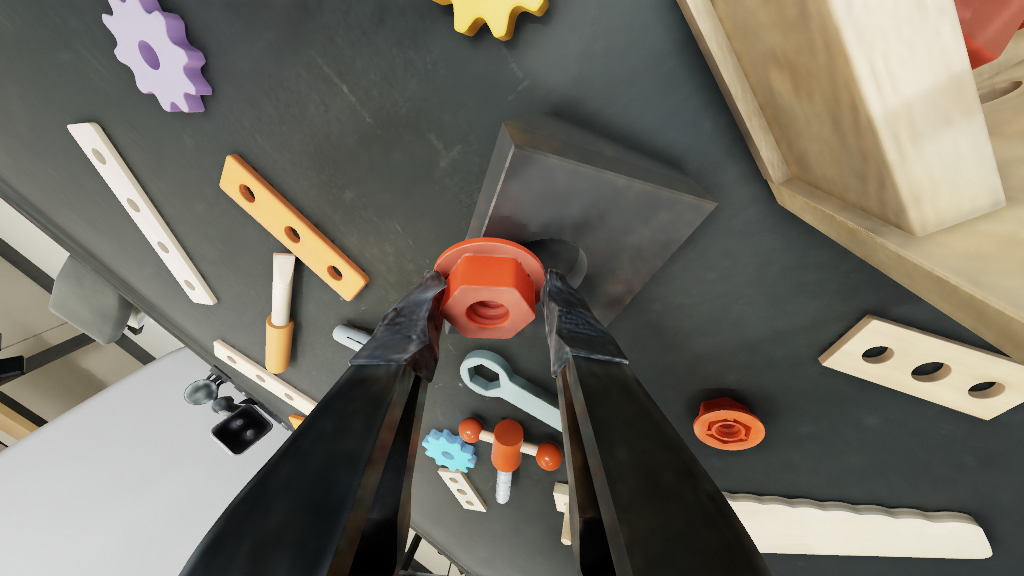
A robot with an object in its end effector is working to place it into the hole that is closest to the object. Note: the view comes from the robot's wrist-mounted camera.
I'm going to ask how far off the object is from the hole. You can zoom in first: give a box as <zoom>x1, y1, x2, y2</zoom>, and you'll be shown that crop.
<zoom>260, 50, 630, 420</zoom>
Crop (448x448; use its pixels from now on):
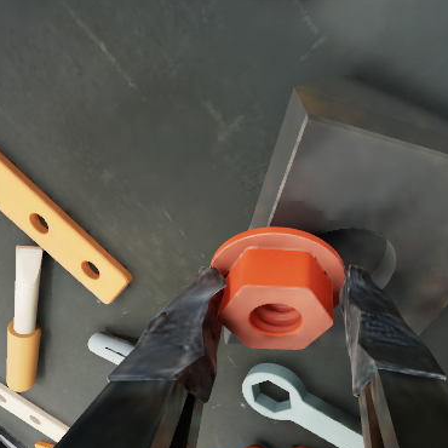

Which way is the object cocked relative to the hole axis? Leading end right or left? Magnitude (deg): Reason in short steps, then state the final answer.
Leading end at (278, 278)
10 mm back along its center line: (276, 309)
If it were straight, that would be at (285, 308)
The difference has a component of 8.6 px left
At about 4.2 px/mm, that's 8.6 / 4.2 = 2.0 mm
Its back end leans asin(2.0 / 10) = 12° that way, so its leading end points right
=> right, 12°

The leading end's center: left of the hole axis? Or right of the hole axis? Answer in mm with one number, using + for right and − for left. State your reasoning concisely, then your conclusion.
Leading end at (278, 278), hole at (337, 276)
Gap along the axis ≈ 9.7 mm
Pushed straight in, it lands at (272, 252)
Its miss has a component of 54.2 px left
Scale that way ≈ 3.46 px/mm
Offset = 54.2 / 3.46 = 15.7 mm
=> -15.7

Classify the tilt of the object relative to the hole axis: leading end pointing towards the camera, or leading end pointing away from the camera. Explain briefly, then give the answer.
Leading end at (278, 278)
10 mm back along its center line: (276, 309)
If it were straight, that would be at (285, 308)
The difference has a component of 1.2 px towards the camera
At about 2.63 px/mm, that's 1.2 / 2.63 = 0.5 mm
Its back end leans asin(0.5 / 10) = 3° that way, so its leading end points away from the camera
=> away

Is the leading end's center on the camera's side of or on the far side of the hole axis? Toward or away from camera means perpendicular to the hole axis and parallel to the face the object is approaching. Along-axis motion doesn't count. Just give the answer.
camera's side
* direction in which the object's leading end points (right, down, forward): [0.00, -0.75, 0.66]
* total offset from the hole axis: 23.5 mm
